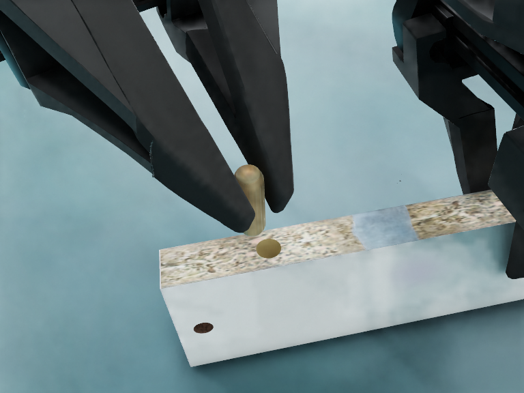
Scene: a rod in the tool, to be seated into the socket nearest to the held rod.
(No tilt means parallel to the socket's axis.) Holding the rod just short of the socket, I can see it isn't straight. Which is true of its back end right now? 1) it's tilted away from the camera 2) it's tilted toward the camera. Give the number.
2

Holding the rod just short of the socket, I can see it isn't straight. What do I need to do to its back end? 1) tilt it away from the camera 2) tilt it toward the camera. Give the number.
1

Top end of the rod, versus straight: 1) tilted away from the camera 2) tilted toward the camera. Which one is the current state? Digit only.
2

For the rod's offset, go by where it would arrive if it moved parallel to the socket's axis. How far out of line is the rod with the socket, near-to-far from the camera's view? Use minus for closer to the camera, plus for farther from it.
-5.0 mm

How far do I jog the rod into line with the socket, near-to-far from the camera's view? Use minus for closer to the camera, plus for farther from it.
+5.0 mm

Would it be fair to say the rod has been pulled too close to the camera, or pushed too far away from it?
pulled

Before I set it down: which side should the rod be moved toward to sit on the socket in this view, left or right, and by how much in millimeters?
Right, 4.4 millimeters
